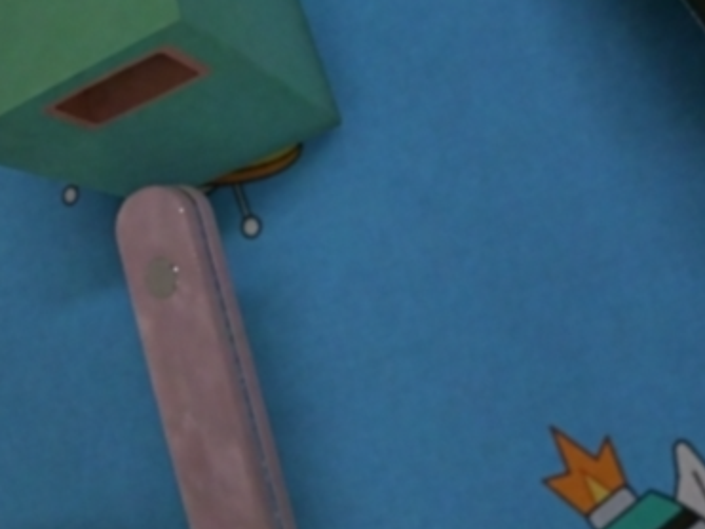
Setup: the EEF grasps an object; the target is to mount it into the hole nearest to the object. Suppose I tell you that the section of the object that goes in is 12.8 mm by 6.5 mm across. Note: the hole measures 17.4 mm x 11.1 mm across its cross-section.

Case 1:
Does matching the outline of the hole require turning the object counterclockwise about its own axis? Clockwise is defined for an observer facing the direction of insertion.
No
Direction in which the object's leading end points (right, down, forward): [-0.25, -0.94, 0.23]
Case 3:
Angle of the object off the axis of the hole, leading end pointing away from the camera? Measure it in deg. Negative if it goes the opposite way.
-6
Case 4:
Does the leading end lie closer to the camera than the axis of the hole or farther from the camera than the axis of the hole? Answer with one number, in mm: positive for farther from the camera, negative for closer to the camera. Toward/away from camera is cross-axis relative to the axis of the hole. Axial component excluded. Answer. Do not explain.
5.5
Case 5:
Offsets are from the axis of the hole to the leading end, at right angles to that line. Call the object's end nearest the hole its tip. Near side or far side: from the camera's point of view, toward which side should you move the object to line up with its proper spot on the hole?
Near side
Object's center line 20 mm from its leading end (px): [192, 335]
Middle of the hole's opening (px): [126, 90]
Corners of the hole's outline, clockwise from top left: [50, 107], [159, 50], [202, 74], [98, 125]
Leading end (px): [154, 188]
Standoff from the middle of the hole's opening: 12.3 mm
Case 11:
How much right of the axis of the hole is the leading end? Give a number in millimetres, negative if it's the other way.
0.4
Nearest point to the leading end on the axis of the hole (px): [148, 176]
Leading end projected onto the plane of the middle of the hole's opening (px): [133, 106]
